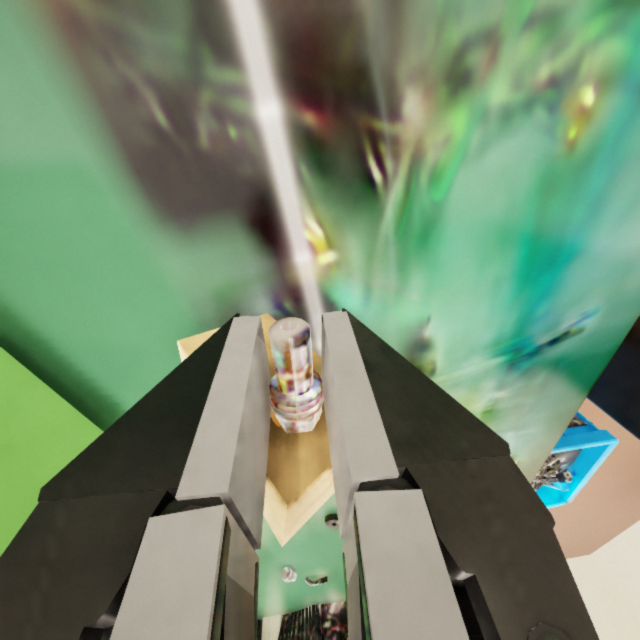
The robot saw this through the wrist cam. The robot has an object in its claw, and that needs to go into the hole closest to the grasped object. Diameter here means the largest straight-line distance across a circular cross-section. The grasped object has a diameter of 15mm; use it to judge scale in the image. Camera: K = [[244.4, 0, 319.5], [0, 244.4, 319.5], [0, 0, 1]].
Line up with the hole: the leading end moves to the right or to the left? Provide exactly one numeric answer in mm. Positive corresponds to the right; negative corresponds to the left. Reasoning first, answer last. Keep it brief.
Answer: Leading end at (299, 415), hole at (295, 408)
Gap along the axis ≈ 3.5 mm
Pushed straight in, it lands at (298, 423)
Its miss has a component of 4.1 px to the right
Scale that way ≈ 3.23 px/mm
Offset = 4.1 / 3.23 = 1.3 mm
Answer: -1.3
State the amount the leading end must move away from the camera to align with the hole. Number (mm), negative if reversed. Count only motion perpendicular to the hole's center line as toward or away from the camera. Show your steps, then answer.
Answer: Leading end at (299, 415), hole at (295, 408)
Gap along the axis ≈ 3.5 mm
Pushed straight in, it lands at (298, 423)
Its miss has a component of 14.1 px nearer to the camera
Scale that way ≈ 2.8 px/mm
Offset = 14.1 / 2.8 = 5.0 mm
Answer: +5.0
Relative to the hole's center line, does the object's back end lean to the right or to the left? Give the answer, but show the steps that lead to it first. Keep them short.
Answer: Leading end at (299, 415)
30 mm back along its center line: (289, 329)
If it were straight, that would be at (310, 332)
The difference has a component of 20.8 px to the left
At about 4.35 px/mm, that's 20.8 / 4.35 = 4.8 mm
Its back end leans asin(4.8 / 30) = 9° that way, so its leading end points to the right
Answer: Left
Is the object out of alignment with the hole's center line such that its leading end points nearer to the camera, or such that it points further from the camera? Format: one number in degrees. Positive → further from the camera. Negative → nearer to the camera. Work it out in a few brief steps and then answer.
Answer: If it were straight, the object would be seen about 37° from end-on
It's seen about 39° from end-on
Its back end leans 39 - 37 = 2° further from the camera, so its leading end points nearer to the camera
Answer: -2
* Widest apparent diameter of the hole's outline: 51 px
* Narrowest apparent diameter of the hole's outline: 43 px
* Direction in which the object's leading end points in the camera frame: [0.03, 0.86, 0.50]
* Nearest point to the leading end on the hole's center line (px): (296, 401)
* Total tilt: 9°
